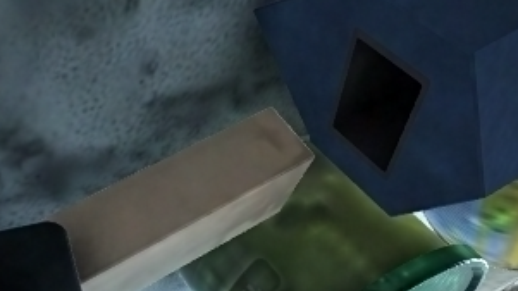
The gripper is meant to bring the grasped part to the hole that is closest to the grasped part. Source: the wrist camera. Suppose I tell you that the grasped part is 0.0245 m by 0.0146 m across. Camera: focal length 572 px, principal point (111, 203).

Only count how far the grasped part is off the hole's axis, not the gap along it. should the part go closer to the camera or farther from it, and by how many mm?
closer to the camera, 5.6 mm
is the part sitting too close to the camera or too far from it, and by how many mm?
too far from the camera, 5.6 mm
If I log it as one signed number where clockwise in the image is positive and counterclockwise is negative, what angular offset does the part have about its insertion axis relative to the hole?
11°
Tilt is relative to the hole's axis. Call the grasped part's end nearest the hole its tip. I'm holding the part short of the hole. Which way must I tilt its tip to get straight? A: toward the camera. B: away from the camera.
A
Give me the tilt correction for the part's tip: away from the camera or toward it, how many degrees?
Toward the camera, 5°
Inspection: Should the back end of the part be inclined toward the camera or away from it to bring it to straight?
The back end should be inclined 5° away from the camera.
